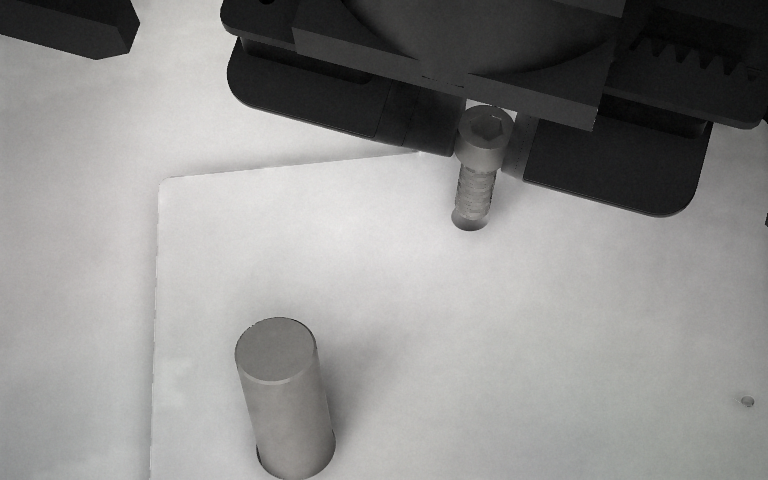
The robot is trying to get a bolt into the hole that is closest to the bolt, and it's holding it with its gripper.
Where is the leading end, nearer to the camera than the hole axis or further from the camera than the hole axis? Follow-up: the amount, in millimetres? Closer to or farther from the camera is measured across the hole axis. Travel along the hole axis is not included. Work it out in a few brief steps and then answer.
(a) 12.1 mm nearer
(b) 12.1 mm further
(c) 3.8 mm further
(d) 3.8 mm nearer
Leading end at (472, 205), hole at (470, 215)
Gap along the axis ≈ 8.1 mm
Pushed straight in, it lands at (473, 228)
Its miss has a component of 12.5 px nearer to the camera
Scale that way ≈ 3.26 px/mm
Offset = 12.5 / 3.26 = 3.8 mm
Answer: d
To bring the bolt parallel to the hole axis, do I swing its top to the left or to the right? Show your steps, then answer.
Leading end at (472, 205)
20 mm back along its center line: (482, 150)
If it were straight, that would be at (469, 147)
The difference has a component of 12.5 px to the right
At about 4.54 px/mm, that's 12.5 / 4.54 = 2.8 mm
Its top leans asin(2.8 / 20) = 8° that way, so its leading end points to the left
Answer: Left
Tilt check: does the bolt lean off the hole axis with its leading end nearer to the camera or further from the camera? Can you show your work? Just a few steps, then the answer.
If it were straight, the bolt would be seen about 40° from end-on
It's seen about 38° from end-on
Its top leans 40 - 38 = 2° nearer to the camera, so its leading end points further from the camera
Answer: Further
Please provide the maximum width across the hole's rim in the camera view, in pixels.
38 px
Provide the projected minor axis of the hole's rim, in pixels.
29 px
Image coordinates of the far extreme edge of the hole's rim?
(470, 201)
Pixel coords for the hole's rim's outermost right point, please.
(489, 215)
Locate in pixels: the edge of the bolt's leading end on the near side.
(472, 220)
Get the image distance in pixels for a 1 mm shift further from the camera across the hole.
3.2
